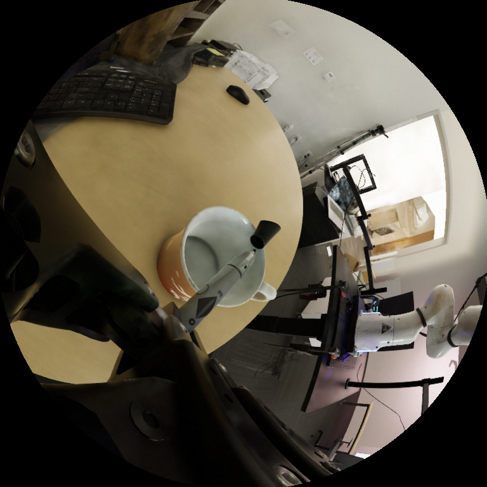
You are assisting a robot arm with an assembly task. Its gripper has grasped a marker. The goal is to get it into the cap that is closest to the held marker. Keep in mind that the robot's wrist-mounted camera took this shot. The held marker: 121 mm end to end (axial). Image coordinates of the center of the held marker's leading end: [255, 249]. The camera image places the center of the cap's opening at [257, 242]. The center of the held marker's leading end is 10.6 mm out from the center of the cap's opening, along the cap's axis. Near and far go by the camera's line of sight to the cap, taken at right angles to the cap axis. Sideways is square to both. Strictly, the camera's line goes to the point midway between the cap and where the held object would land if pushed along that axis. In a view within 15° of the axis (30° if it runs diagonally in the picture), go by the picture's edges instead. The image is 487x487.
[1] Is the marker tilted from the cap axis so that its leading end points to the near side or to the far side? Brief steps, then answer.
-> Leading end at [255, 249]
50 mm back along its center line: [222, 283]
If it were straight, that would be at [220, 285]
The difference has a component of 2.9 px to the near side
At about 0.59 px/mm, that's 2.9 / 0.59 = 4.9 mm
Its tail end leans asin(4.9 / 50) = 6° that way, so its leading end points to the far side
Answer: far side
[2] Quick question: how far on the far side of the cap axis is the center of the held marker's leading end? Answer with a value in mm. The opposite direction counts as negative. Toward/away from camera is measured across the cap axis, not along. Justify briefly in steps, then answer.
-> Leading end at [255, 249], cap at [257, 242]
Gap along the axis ≈ 10.6 mm
Pushed straight in, it lands at [261, 243]
Its miss has a component of 2.6 px to the near side
Scale that way ≈ 0.74 px/mm
Offset = 2.6 / 0.74 = 3.5 mm
Answer: -3.5
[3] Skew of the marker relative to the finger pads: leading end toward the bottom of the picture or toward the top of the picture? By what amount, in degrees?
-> up, 1°
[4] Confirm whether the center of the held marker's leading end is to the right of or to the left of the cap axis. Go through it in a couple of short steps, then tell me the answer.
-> Leading end at [255, 249], cap at [257, 242]
Gap along the axis ≈ 10.6 mm
Pushed straight in, it lands at [261, 243]
Its miss has a component of 3.9 px right
Scale that way ≈ 1.05 px/mm
Offset = 3.9 / 1.05 = 3.7 mm
Answer: right
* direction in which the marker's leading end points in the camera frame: [0.52, -0.46, 0.72]
